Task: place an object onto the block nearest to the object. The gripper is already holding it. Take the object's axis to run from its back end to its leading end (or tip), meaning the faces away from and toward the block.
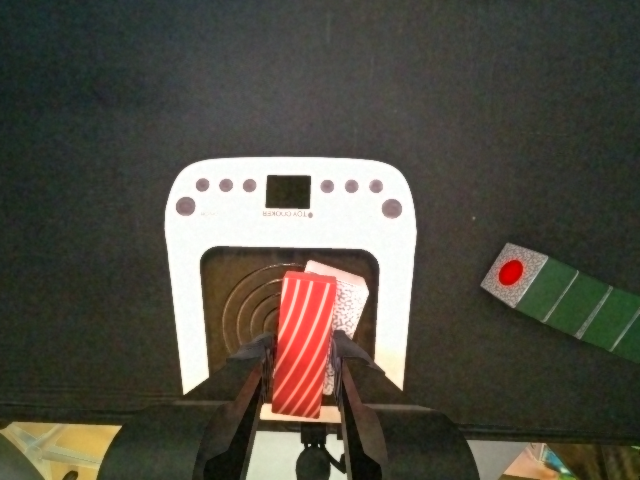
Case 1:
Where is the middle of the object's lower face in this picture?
(304, 340)

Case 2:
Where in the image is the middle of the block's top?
(318, 336)

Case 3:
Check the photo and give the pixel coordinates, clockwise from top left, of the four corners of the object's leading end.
(286, 270), (336, 276), (320, 403), (275, 397)

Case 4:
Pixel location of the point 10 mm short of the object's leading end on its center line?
(302, 352)

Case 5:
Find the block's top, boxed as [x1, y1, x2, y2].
[270, 268, 371, 397]

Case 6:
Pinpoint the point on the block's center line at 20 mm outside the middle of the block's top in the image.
(316, 359)

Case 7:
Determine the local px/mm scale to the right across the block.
1.8

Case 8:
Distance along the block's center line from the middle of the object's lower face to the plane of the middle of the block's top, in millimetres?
11 mm

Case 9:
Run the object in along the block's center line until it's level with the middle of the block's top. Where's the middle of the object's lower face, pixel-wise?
(306, 329)

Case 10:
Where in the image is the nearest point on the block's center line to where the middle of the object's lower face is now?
(317, 347)

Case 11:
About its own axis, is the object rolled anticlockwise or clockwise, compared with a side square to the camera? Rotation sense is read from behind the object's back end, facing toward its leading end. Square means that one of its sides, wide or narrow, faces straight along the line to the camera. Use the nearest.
anticlockwise

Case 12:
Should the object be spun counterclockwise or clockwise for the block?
Clockwise

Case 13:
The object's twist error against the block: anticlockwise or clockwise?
The twist error is anticlockwise.

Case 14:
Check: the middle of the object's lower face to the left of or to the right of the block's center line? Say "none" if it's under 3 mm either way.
left

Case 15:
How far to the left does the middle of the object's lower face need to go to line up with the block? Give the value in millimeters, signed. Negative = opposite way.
-8

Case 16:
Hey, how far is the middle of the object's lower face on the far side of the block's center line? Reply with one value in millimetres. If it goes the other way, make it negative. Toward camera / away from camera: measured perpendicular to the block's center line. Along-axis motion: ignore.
-3

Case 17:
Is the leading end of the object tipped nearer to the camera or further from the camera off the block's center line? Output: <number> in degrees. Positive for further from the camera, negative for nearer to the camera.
0

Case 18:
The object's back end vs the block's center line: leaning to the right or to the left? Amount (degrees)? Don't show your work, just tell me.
0°
